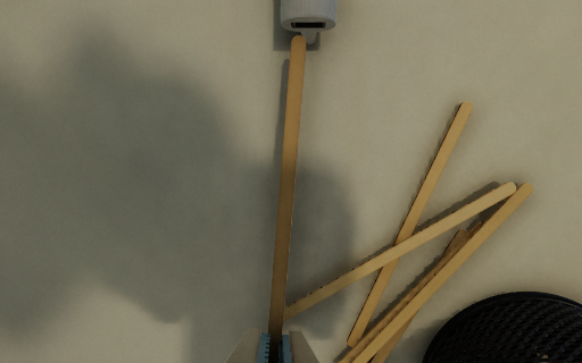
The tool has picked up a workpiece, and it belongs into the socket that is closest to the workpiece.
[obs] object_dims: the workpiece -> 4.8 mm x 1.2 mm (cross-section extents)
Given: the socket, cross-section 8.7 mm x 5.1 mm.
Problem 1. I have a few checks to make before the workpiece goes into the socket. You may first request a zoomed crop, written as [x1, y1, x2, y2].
[230, 0, 380, 150]
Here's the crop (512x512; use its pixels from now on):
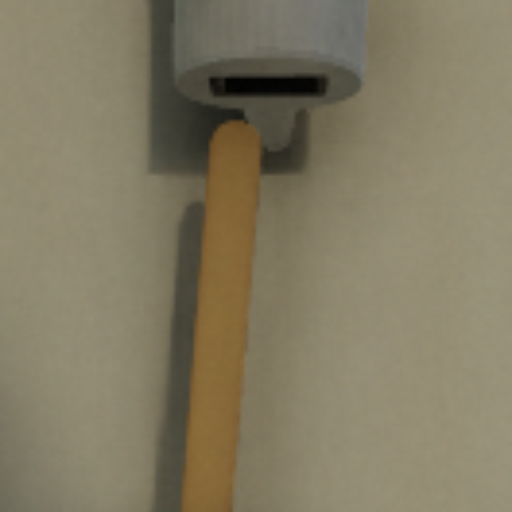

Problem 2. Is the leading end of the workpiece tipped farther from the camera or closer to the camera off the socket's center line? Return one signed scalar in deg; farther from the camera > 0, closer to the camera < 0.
4.4

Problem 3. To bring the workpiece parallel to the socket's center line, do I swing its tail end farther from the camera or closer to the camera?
Farther

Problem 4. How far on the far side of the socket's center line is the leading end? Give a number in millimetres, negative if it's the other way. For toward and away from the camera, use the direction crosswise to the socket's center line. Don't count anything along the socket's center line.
0.6

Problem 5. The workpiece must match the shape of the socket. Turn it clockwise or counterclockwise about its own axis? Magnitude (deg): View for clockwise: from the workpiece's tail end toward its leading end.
Hard to tell from this view: somewhere between 23.0° clockwise and 11.0° counterclockwise. I'd look again from closer, or from another side.

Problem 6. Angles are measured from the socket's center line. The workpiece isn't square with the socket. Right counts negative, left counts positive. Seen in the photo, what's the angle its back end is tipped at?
3.7°

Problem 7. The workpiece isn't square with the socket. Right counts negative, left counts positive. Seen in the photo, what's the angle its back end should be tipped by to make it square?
-3.7°

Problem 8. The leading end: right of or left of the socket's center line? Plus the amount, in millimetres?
2.7 mm left

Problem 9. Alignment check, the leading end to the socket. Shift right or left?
Right

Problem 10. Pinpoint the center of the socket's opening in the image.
(268, 85)

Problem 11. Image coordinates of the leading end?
(238, 122)

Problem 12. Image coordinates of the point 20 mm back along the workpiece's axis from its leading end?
(220, 345)

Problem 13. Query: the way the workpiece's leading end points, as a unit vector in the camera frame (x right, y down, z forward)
[0.08, -0.99, -0.09]

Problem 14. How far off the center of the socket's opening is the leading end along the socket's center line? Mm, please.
3.0 mm

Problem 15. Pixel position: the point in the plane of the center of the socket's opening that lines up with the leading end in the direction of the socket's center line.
(238, 87)

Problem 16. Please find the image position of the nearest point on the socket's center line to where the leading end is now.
(267, 121)
